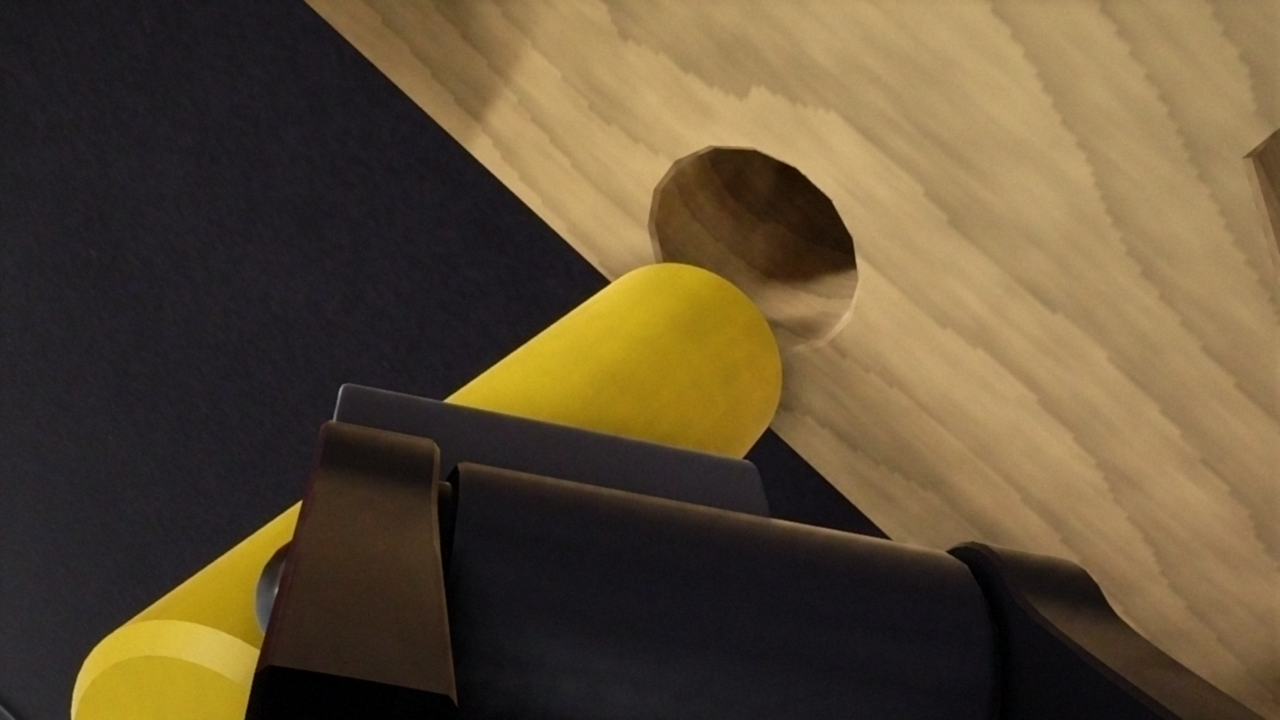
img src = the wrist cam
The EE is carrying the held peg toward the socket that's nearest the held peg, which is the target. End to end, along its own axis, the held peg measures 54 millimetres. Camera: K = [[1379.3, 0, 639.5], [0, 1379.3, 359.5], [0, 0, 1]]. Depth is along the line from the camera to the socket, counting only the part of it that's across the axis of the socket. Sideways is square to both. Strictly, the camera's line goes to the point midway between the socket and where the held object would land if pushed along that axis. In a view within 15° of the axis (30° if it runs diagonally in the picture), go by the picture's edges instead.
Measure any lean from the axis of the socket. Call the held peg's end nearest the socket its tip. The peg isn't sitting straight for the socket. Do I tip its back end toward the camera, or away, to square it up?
Away
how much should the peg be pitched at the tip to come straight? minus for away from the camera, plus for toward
+17°
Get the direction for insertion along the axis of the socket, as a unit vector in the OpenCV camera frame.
[0.51, -0.53, 0.68]
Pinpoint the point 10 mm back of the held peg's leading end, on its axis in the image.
(632, 410)
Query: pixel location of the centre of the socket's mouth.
(751, 253)
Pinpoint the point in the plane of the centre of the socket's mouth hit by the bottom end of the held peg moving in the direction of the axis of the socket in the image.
(711, 332)
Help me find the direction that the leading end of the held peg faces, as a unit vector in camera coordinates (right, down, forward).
[0.38, -0.33, 0.86]
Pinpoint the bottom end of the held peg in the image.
(684, 361)
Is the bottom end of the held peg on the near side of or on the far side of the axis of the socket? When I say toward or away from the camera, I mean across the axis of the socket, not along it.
Far side
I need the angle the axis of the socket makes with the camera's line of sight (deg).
41
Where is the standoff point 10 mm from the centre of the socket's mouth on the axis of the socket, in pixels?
(683, 324)
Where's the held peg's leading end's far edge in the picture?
(623, 425)
